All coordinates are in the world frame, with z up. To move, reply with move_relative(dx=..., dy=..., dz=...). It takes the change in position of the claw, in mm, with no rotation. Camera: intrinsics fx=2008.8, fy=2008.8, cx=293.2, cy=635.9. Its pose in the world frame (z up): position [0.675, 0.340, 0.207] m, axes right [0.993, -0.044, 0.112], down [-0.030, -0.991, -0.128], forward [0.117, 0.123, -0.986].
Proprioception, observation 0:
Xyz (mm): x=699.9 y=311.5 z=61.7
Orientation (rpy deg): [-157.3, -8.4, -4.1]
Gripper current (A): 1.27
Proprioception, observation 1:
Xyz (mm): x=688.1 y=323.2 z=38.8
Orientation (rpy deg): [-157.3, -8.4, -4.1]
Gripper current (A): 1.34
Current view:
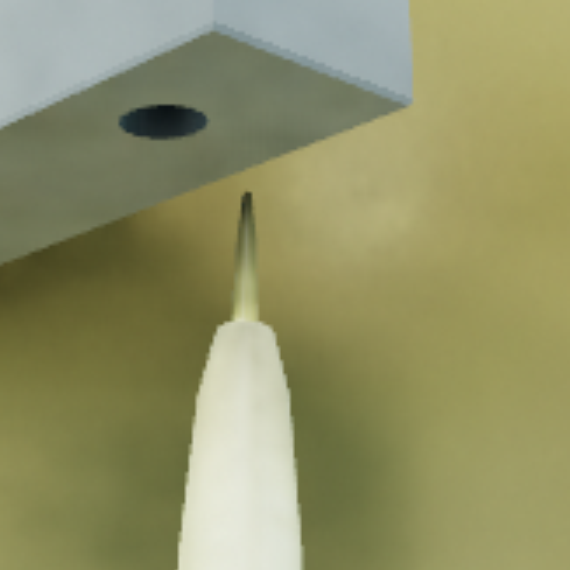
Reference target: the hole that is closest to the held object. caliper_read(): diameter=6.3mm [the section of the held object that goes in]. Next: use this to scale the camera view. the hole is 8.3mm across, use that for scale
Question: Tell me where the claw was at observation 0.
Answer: x=699.9 y=311.5 z=61.7
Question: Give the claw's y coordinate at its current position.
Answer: 323.2
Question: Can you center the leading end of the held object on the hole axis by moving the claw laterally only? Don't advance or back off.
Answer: move_relative(dx=-8.2, dy=0.0, dz=6.7)
